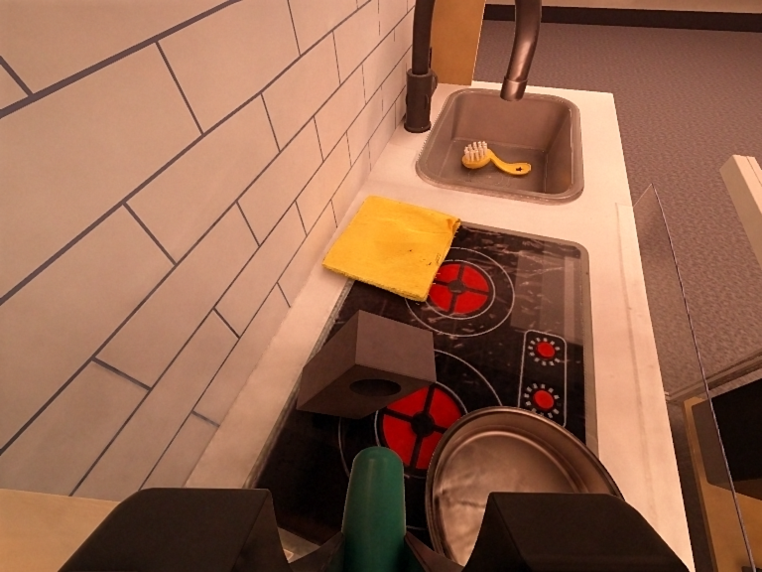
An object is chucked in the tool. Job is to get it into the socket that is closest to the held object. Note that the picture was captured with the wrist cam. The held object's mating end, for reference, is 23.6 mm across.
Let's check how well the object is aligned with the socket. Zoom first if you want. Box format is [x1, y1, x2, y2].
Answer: [270, 292, 550, 572]
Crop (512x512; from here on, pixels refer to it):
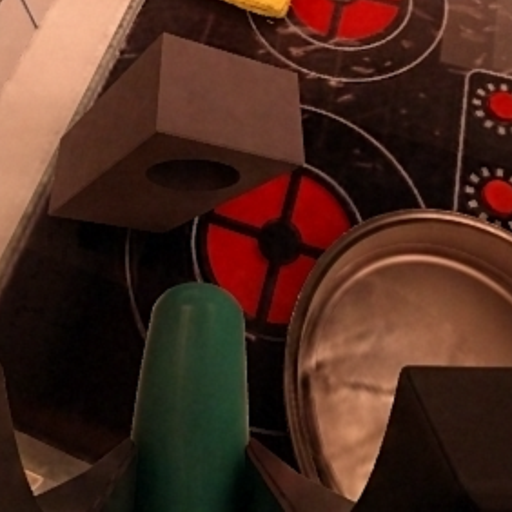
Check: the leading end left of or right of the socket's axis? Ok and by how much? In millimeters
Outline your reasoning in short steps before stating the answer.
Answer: Leading end at [198, 285], socket at [193, 176]
Gap along the axis ≈ 25.8 mm
Pushed straight in, it lands at [201, 182]
Its miss has a component of 8.2 px right
Scale that way ≈ 3.64 px/mm
Offset = 8.2 / 3.64 = 2.3 mm
Answer: Right, 2.3 mm
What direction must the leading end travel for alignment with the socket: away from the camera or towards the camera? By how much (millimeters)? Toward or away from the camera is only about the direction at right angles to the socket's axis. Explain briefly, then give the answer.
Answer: Leading end at [198, 285], socket at [193, 176]
Gap along the axis ≈ 25.8 mm
Pushed straight in, it lands at [201, 182]
Its miss has a component of 6.2 px away from the camera
Scale that way ≈ 1.2 px/mm
Offset = 6.2 / 1.2 = 5.2 mm
Answer: Towards, 5.2 mm
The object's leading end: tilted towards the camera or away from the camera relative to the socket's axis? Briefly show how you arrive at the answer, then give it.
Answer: If it were straight, the object would be seen about 81° from end-on
It's seen about 75° from end-on
Its rear end leans 81 - 75 = 6° towards the camera, so its leading end points away from the camera
Answer: Away
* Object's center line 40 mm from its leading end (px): [191, 494]
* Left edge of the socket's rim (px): [145, 174]
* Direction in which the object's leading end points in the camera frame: [0.03, -0.75, 0.66]
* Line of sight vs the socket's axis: 71 degrees
